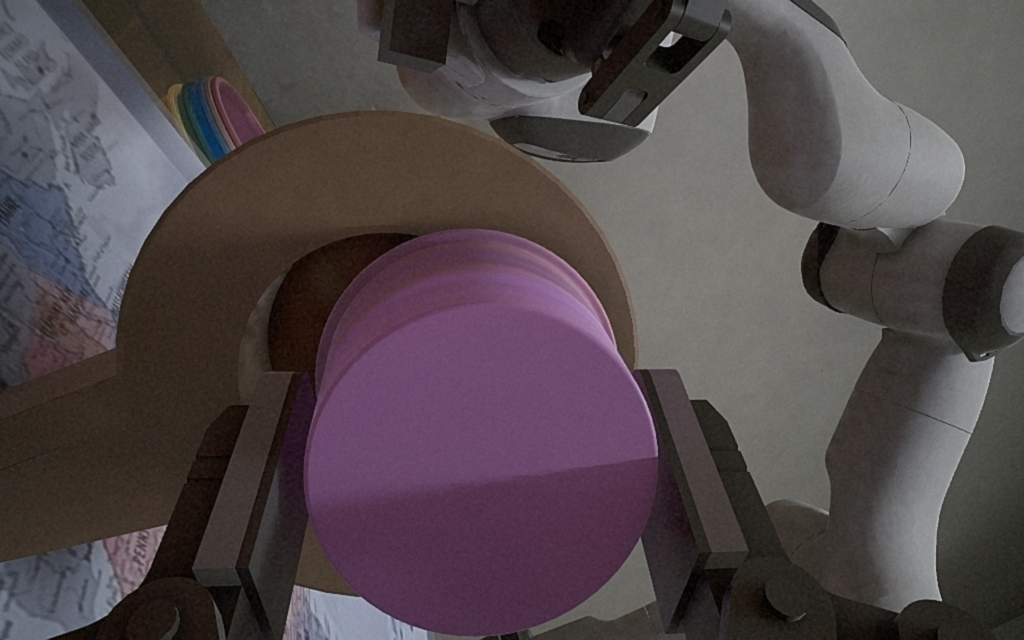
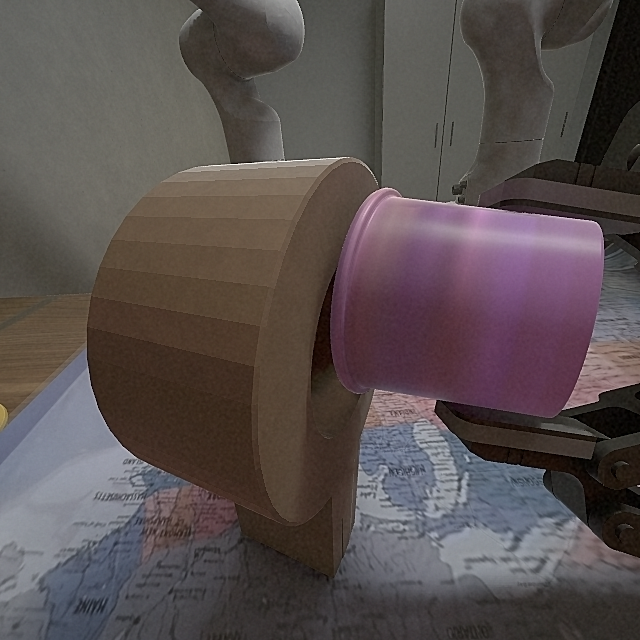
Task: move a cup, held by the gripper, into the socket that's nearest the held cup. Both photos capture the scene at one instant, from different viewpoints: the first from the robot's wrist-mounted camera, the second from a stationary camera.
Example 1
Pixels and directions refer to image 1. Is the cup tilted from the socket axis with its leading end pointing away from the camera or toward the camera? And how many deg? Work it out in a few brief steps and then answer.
Leading end at (470, 379)
50 mm back along its center line: (484, 467)
If it were straight, that would be at (493, 491)
The difference has a component of 24.4 px toward the camera
At about 5.96 px/mm, that's 24.4 / 5.96 = 4.1 mm
Its back end leans asin(4.1 / 50) = 5° that way, so its leading end points away from the camera
=> Away, 5 deg

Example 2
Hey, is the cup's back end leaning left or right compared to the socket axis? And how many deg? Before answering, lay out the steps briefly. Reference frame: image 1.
Leading end at (470, 379)
50 mm back along its center line: (484, 467)
If it were straight, that would be at (493, 491)
The difference has a component of 9.0 px left
At about 6.59 px/mm, that's 9.0 / 6.59 = 1.4 mm
Its back end leans asin(1.4 / 50) = 2° that way, so its leading end points right
=> Left, 2 deg

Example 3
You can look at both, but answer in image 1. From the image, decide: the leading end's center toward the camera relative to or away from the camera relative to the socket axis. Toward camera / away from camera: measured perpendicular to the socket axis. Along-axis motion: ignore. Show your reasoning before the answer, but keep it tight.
Image 1: leading end at (470, 379), socket at (391, 379)
Image 2: leading end at (374, 294), socket at (352, 341)
Let g be the gap along the axis, d the offset away from image 1's camera, and s the offset to the right in image 1
s ≈ 18.0 mm
In image 1 it looks -2.1 mm out along the axis: 0.35 g + 0.92 d - 0.16 s = -2.1
In image 2 it looks 5.0 mm out along the axis: 0.96 g + 0.28 d - 0.05 s = 5.0
Solving: g = 6.6 mm, d = -1.7 mm
=> Toward

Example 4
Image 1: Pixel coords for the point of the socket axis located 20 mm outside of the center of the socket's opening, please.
(387, 412)

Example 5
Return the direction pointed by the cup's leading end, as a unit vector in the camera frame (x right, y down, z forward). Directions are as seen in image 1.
[-0.11, -0.18, 0.98]

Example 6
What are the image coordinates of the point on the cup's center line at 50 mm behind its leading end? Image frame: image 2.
(549, 319)

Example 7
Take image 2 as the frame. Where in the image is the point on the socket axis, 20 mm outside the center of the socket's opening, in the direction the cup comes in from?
(407, 351)

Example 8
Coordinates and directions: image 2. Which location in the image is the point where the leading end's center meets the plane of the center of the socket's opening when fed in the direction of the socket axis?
(356, 292)

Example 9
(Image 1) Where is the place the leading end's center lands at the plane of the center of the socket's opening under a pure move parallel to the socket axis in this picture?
(468, 369)

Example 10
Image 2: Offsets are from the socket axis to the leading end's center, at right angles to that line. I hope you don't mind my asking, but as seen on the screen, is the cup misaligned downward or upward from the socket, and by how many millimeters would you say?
Upward, 17.7 mm

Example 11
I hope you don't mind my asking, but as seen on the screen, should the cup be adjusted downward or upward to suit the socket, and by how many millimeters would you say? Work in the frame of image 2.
Downward, 17.7 mm
